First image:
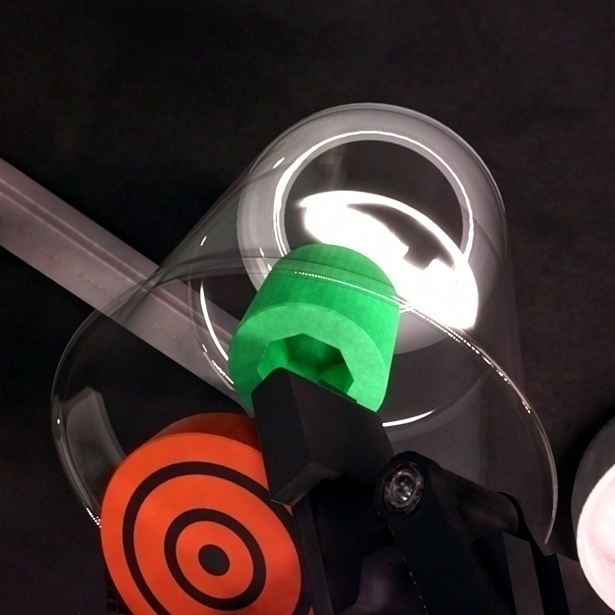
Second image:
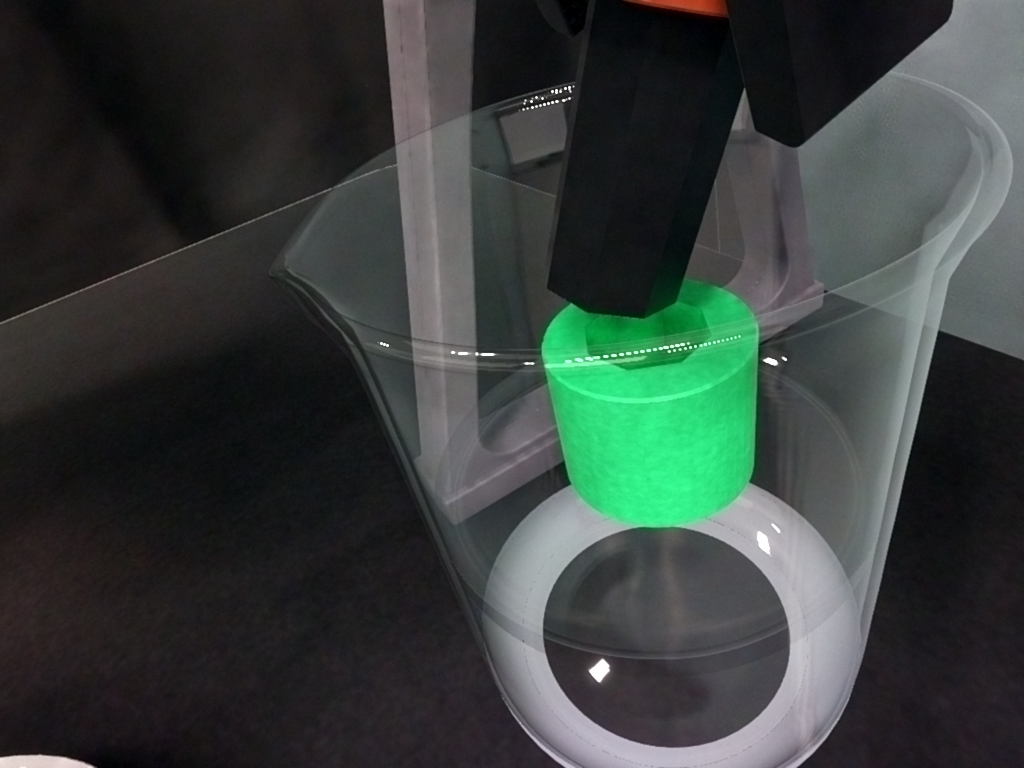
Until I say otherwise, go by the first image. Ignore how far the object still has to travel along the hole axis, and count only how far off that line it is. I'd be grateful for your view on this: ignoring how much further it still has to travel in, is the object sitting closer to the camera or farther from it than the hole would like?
farther
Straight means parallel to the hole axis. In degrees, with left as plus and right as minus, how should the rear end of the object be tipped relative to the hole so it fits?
-11°
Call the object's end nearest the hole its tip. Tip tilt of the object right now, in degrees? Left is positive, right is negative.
-11°
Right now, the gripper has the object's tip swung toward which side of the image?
Right
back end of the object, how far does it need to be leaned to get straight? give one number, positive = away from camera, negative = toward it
+15°
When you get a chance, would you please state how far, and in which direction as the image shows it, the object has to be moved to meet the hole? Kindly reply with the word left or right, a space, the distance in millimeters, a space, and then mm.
left 6.4 mm
